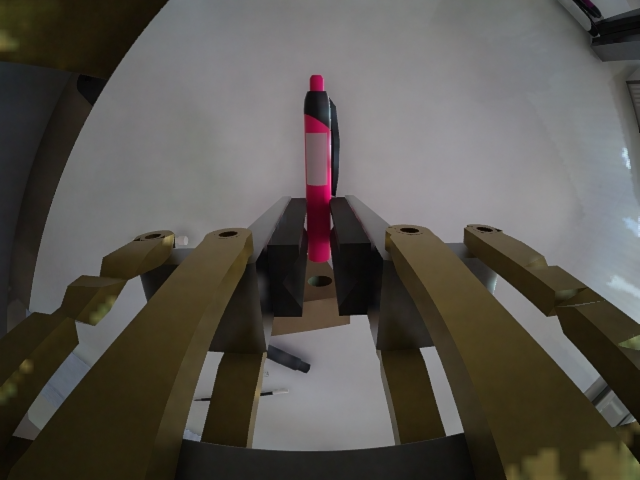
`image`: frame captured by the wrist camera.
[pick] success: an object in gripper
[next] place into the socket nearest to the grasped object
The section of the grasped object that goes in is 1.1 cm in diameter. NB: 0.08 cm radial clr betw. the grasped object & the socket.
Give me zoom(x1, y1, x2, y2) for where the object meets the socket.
zoom(240, 160, 380, 300)
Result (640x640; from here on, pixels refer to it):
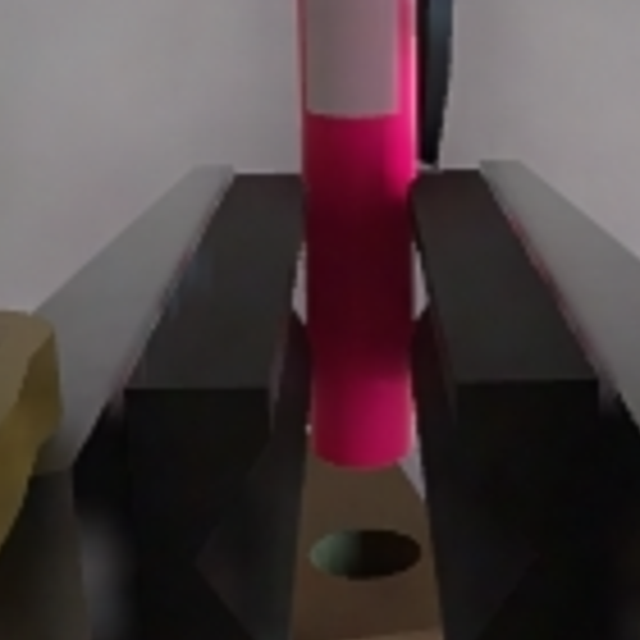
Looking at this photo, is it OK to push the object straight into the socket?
No. Tilt the object's rear end 6° farther from the camera, pivoting on its leading end. Move the object 1.5 mm farther from the camera. Then slide it straight in.
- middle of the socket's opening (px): [366, 553]
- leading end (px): [362, 443]
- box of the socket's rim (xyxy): [310, 528, 421, 579]
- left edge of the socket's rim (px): [309, 554]
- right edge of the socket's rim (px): [422, 550]
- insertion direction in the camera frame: [0.03, 0.95, 0.32]
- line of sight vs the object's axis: 61°
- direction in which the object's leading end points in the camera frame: [0.01, 0.90, 0.43]
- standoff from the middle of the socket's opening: 13.9 mm
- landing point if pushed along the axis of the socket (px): [366, 559]
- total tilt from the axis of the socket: 7°
